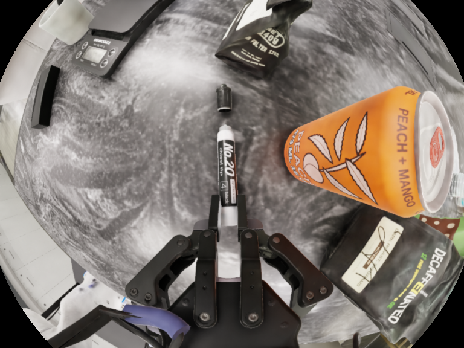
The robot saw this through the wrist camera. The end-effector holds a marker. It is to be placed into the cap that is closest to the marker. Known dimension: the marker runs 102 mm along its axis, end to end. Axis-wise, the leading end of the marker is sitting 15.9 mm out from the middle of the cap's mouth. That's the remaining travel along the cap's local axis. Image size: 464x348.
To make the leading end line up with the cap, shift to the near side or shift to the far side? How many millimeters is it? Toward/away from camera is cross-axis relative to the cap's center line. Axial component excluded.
Unclear from this view: probably between 4.0 mm to the near side and 12.0 mm to the far side. A closer look or another angle would help.
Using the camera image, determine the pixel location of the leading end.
(225, 124)
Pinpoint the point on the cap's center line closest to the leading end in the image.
(225, 124)
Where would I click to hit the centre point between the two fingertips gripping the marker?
(228, 202)
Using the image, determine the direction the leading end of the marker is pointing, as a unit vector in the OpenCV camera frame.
[-0.05, -0.98, 0.21]
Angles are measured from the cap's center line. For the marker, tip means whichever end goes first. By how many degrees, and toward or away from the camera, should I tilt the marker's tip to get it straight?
17 degrees, toward the camera.
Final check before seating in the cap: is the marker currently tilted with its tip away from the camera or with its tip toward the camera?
It is tilted with its tip 17° away from the camera.
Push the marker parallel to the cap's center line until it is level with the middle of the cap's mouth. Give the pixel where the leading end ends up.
(224, 110)
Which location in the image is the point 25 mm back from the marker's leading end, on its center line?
(226, 146)
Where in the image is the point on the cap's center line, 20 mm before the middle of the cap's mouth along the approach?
(225, 128)
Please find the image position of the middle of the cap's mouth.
(224, 110)
